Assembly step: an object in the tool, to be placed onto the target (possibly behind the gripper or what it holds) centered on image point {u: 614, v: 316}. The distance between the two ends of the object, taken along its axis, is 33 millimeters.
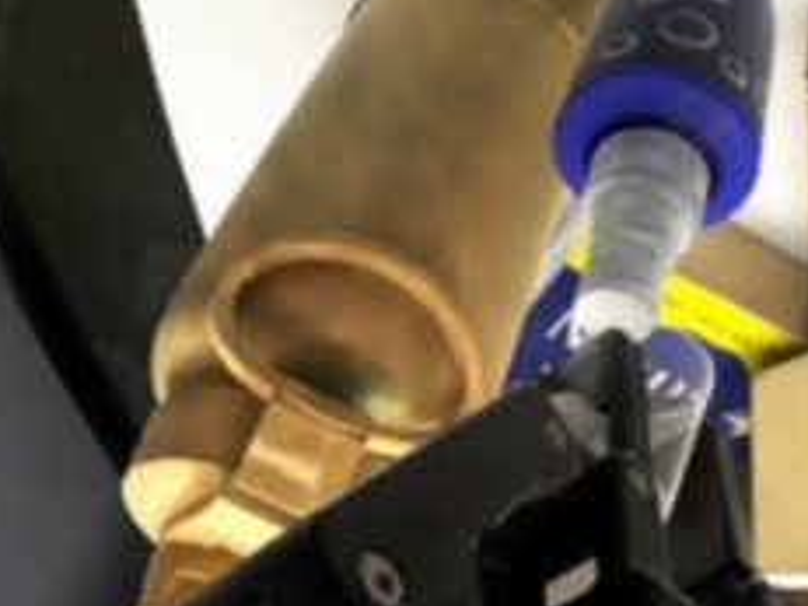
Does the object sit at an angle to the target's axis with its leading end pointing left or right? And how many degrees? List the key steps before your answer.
Leading end at [643, 366]
10 mm back along its center line: [633, 404]
If it were straight, that would be at [634, 407]
The difference has a component of 1.0 px left
At about 5.38 px/mm, that's 1.0 / 5.38 = 0.2 mm
Its back end leans asin(0.2 / 10) = 1° that way, so its leading end points right
=> 1° right
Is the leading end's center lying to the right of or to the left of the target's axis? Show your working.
Leading end at [643, 366], target at [614, 316]
Gap along the axis ≈ 17.1 mm
Pushed straight on, it lands at [657, 302]
Its miss has a component of 38.5 px right
Scale that way ≈ 4.89 px/mm
Offset = 38.5 / 4.89 = 7.9 mm
=> Right
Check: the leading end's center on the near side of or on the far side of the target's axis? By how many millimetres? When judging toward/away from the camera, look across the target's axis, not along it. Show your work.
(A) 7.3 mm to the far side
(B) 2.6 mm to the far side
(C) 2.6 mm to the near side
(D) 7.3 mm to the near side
Leading end at [643, 366], target at [614, 316]
Gap along the axis ≈ 17.1 mm
Pushed straight on, it lands at [657, 302]
Its miss has a component of 24.0 px to the near side
Scale that way ≈ 3.27 px/mm
Offset = 24.0 / 3.27 = 7.3 mm
=> D
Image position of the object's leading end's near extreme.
[656, 316]
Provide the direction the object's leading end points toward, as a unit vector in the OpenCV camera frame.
[0.21, -0.70, 0.68]
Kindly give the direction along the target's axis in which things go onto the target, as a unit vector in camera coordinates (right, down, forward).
[0.20, -0.75, 0.63]
